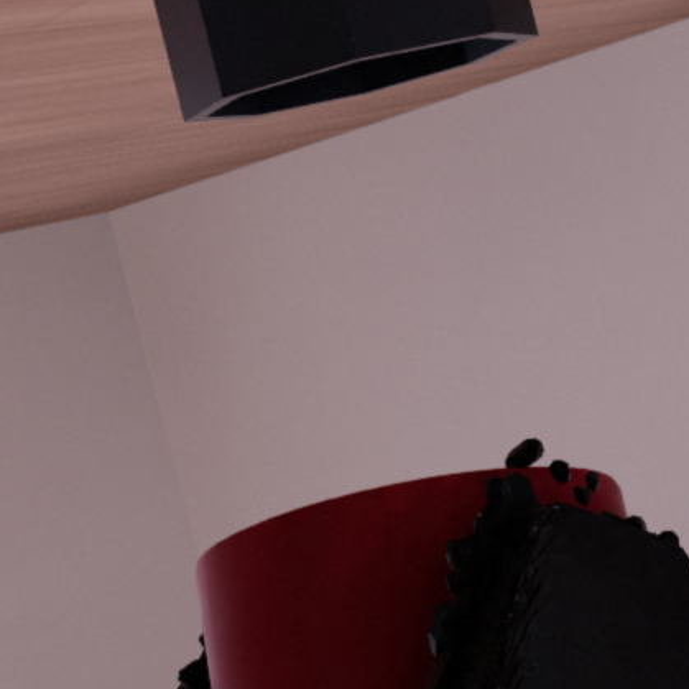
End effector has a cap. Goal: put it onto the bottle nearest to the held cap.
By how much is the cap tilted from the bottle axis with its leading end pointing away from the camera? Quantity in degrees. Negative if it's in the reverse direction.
21

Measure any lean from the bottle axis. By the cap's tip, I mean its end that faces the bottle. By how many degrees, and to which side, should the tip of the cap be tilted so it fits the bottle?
3° to the left

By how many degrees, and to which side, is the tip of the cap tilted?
3° to the right

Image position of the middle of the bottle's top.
(361, 79)

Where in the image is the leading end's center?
(408, 528)

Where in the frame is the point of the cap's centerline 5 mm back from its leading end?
(421, 594)

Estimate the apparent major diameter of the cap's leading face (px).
431 px

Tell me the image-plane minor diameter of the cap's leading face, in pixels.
88 px

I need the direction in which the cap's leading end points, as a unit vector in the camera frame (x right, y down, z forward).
[-0.19, -0.93, 0.32]

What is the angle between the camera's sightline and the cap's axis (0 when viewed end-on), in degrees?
78 degrees

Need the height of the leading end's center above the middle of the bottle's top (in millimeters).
33.1 mm

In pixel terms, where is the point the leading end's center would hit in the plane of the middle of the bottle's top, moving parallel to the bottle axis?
(300, 94)

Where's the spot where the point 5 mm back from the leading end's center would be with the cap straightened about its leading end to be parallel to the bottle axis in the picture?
(424, 593)
